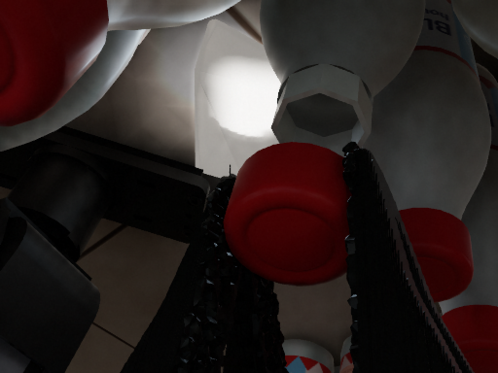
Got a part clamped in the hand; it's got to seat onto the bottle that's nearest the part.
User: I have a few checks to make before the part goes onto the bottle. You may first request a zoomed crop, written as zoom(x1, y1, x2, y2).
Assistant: zoom(160, 30, 460, 330)
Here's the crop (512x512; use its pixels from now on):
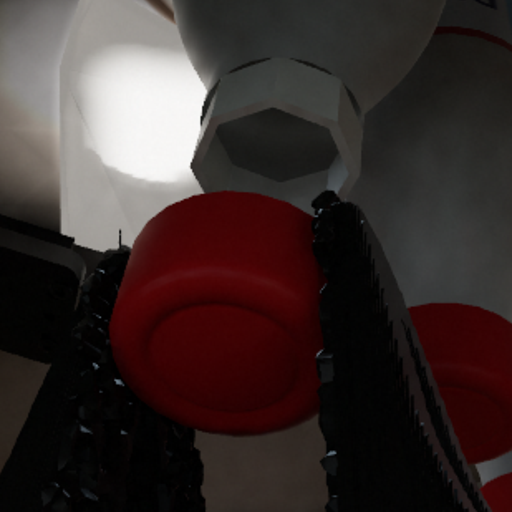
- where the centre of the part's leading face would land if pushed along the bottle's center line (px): [256, 190]

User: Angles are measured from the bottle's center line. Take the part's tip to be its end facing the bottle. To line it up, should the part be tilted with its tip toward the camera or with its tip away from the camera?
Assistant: Tilt it 4° with its tip toward the camera.

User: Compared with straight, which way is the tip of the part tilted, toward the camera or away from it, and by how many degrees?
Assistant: Away from the camera, 4°
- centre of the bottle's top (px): [272, 170]
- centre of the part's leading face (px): [238, 284]
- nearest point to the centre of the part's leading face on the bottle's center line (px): [256, 264]

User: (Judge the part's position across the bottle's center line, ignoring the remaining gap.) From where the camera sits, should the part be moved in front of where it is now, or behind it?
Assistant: in front

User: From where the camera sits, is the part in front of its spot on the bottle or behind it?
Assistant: behind
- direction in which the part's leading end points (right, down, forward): [0.20, -0.63, 0.75]

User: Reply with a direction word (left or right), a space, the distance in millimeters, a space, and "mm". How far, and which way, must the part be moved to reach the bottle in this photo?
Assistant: right 1.8 mm

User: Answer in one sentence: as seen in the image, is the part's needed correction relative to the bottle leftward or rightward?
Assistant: Its needed correction is rightward.
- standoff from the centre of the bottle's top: 19.7 mm
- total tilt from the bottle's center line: 4°
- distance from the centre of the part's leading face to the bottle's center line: 4.5 mm
